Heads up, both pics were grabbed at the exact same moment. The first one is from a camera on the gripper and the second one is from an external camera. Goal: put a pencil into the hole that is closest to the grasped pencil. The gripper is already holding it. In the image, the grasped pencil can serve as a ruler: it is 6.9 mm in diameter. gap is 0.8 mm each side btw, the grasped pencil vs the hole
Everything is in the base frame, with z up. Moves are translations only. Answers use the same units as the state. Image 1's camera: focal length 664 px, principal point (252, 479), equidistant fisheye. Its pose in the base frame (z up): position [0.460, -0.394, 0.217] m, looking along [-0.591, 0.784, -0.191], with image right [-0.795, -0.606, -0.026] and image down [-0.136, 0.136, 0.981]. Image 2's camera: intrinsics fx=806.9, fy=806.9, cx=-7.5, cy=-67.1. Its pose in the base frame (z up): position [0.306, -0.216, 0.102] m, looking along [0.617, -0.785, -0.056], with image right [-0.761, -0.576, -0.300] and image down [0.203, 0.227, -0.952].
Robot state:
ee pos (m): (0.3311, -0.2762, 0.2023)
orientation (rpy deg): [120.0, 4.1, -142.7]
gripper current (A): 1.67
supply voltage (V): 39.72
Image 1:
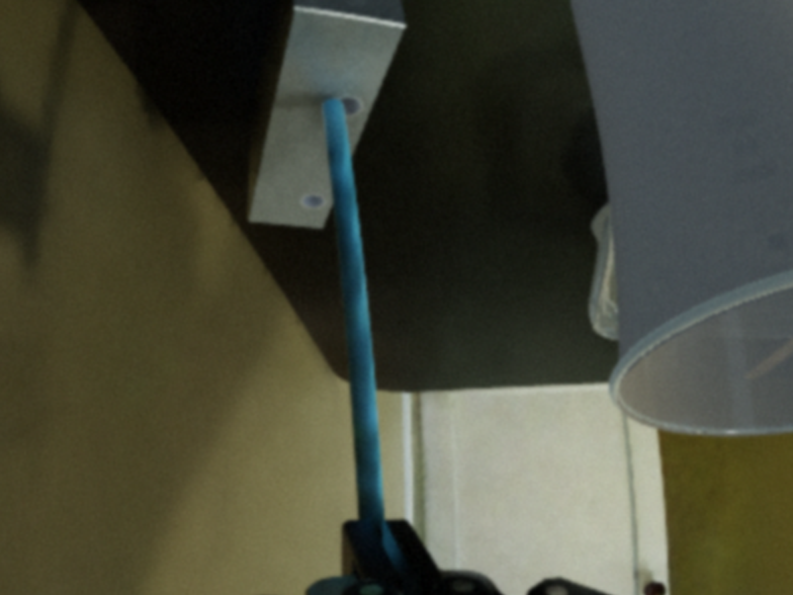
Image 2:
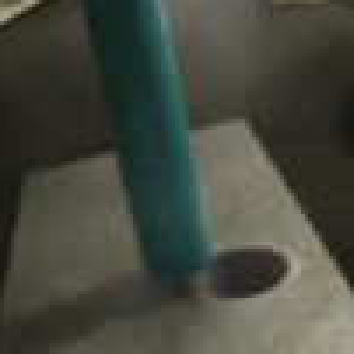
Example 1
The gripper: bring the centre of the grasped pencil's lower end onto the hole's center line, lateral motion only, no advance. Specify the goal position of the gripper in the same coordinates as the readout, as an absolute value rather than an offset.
(0.3256, -0.2775, 0.2023)
